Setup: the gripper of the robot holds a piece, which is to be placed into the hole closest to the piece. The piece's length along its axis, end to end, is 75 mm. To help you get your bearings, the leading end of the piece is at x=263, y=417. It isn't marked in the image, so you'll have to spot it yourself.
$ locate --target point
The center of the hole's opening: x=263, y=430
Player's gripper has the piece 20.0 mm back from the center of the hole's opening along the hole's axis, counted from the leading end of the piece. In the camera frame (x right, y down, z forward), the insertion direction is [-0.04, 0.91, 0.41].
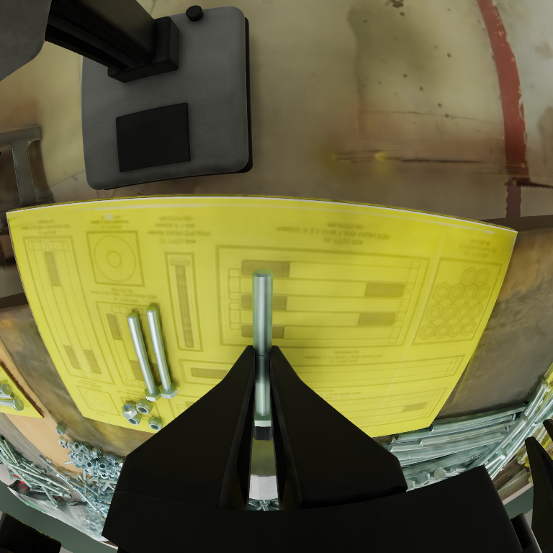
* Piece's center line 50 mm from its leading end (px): x=262, y=333
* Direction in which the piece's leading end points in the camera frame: [-0.02, 0.94, 0.33]
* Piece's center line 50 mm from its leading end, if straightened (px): x=264, y=339
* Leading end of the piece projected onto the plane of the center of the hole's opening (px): x=262, y=437
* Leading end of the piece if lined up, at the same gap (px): x=263, y=409
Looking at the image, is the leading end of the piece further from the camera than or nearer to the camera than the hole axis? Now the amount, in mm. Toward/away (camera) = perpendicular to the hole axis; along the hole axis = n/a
Nearer, 5.4 mm
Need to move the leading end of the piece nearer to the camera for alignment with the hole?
No
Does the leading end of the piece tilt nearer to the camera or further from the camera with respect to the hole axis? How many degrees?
Nearer, 5.1°
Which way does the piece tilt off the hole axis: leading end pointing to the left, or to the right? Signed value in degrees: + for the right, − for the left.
1.1
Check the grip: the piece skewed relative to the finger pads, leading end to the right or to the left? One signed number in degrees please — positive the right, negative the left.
0.0
